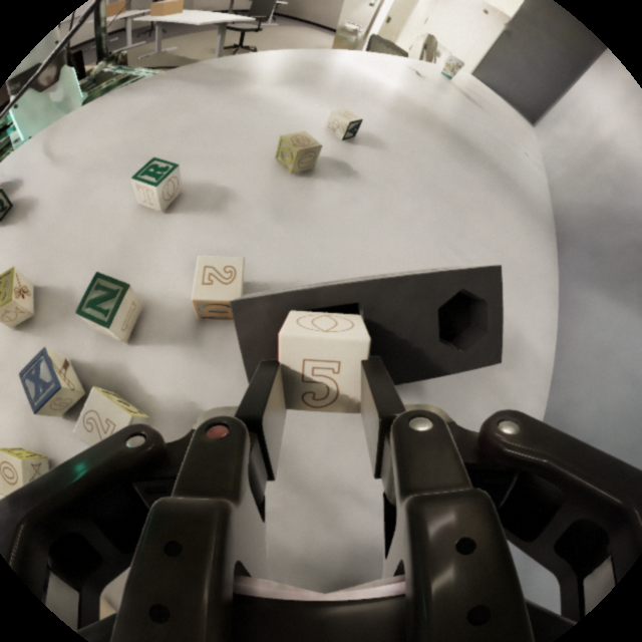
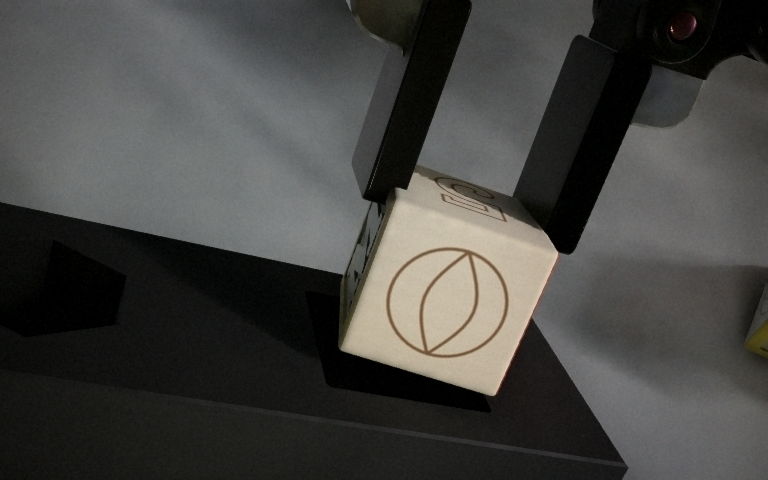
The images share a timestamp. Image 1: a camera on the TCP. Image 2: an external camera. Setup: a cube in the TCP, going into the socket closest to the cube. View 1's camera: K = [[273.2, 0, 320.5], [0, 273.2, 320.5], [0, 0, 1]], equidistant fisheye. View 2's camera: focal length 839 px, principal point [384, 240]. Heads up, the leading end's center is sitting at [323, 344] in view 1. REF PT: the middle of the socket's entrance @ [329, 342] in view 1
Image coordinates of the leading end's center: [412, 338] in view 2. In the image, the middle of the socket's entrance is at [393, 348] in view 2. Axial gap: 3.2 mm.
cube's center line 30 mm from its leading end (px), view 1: [321, 377]
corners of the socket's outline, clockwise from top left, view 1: [287, 312], [361, 301], [369, 369], [299, 378]
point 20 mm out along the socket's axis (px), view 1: [330, 357]
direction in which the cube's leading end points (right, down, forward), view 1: [0.03, -0.29, 0.96]
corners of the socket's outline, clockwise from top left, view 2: [304, 290], [447, 318], [492, 413], [326, 386]
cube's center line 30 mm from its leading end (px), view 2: [468, 200]
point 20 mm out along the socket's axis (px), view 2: [430, 262]
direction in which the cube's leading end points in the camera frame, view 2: [-0.34, 0.89, 0.32]
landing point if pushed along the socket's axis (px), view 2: [406, 351]
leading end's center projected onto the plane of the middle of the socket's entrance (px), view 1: [323, 342]
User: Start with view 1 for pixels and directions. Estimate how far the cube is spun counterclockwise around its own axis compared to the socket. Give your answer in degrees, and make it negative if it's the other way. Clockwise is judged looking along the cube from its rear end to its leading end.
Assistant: -12
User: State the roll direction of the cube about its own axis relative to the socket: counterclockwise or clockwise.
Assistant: clockwise
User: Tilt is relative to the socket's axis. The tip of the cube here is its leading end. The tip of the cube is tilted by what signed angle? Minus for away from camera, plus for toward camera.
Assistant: +4°
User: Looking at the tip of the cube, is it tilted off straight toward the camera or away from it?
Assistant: Toward
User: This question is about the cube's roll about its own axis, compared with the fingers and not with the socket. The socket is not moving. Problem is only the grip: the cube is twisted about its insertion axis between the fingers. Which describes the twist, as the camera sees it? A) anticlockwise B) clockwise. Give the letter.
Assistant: B
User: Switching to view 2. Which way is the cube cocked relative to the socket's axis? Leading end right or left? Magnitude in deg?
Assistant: right, 1°
